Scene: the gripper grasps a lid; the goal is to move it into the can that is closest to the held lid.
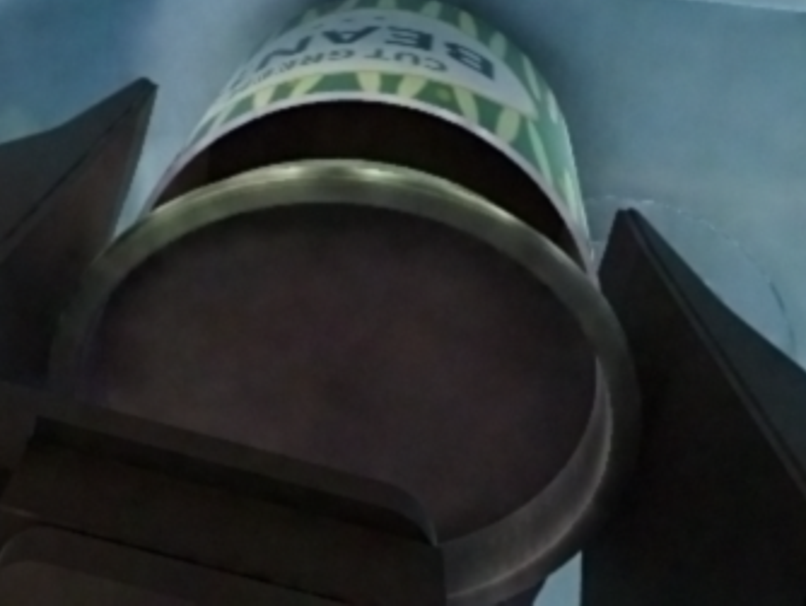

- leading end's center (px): (346, 362)
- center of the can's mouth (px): (355, 328)
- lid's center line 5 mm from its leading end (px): (343, 394)
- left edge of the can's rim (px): (126, 274)
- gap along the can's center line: 10.3 mm
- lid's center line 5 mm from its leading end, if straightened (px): (342, 384)
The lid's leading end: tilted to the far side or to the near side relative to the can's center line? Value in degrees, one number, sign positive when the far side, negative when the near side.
-14
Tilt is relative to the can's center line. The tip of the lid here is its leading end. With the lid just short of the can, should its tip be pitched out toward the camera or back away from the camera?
Back away from the camera
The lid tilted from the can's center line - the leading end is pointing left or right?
left
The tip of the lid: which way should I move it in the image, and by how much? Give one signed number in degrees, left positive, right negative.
-4°
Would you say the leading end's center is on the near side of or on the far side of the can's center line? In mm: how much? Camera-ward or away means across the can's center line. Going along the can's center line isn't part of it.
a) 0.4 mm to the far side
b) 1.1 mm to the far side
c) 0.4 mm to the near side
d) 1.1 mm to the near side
d
